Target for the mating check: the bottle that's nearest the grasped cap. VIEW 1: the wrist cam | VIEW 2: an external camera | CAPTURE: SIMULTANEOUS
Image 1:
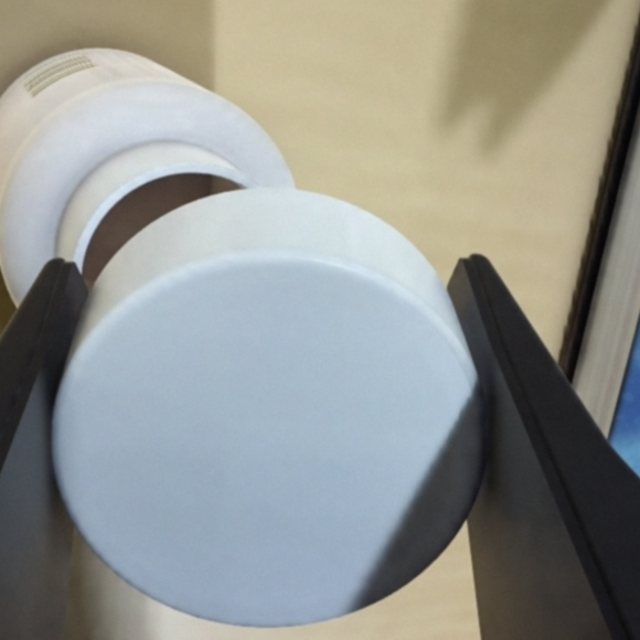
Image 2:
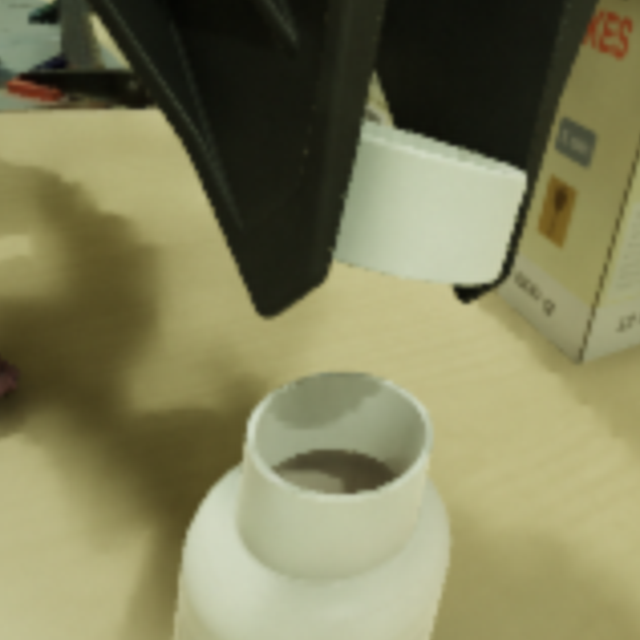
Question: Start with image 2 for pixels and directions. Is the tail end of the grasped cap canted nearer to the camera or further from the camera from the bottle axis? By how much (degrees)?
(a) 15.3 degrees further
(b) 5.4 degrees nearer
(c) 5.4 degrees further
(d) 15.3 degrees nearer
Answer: a

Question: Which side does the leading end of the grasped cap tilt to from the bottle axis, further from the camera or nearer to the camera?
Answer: Nearer

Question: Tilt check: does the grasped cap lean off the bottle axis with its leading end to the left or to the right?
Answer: Left

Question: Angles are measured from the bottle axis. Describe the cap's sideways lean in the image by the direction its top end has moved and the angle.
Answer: Right, 6.8°

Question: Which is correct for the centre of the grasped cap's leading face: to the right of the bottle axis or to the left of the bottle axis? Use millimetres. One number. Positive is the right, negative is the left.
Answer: -0.4

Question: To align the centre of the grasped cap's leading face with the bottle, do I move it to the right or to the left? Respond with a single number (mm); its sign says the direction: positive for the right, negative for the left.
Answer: +0.4

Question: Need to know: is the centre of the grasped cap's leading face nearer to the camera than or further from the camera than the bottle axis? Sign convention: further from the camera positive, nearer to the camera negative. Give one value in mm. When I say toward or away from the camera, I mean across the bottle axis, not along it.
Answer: -0.3
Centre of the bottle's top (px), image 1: (189, 279)
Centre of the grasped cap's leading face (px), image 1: (269, 373)
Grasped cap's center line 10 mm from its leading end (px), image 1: (270, 416)
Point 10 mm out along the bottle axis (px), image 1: (205, 299)
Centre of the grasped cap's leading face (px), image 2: (375, 240)
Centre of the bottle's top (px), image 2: (344, 427)
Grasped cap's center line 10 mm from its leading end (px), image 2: (392, 184)
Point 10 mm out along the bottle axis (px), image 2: (352, 383)
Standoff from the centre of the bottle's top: 39.7 mm
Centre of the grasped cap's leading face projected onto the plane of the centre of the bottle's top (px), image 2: (341, 428)
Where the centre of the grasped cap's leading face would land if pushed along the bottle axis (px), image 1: (192, 280)

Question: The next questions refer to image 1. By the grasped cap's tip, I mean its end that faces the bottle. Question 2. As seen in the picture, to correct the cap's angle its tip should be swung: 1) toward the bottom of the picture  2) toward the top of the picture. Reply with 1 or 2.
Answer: 1

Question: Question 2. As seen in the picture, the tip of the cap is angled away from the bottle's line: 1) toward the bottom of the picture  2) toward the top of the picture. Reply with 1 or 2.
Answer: 2
